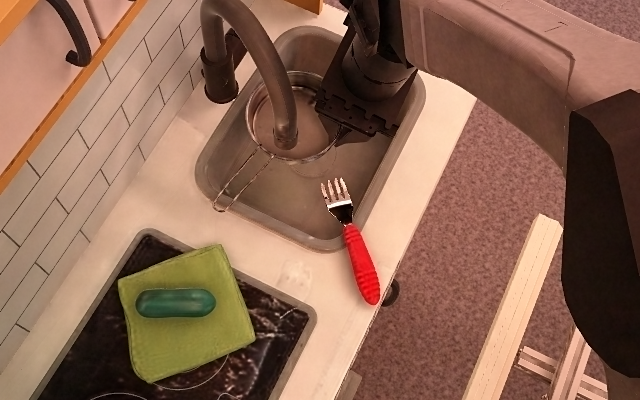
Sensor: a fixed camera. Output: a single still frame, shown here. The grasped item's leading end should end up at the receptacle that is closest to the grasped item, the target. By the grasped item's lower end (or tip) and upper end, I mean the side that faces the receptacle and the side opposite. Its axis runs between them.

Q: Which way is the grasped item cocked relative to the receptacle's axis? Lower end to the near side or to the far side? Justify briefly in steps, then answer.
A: If it were straight, the grasped item would be seen about 30° from end-on
It's seen about 25° from end-on
Its upper end leans 30 - 25 = 5° to the near side, so its lower end points to the far side
Answer: far side
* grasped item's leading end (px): (295, 124)
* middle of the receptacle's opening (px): (314, 128)
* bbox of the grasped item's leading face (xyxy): [252, 86, 337, 165]
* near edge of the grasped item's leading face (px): (293, 165)
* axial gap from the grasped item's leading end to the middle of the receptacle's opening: 4.9 mm
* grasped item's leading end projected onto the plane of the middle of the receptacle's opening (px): (295, 127)
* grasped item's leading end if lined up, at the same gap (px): (314, 125)
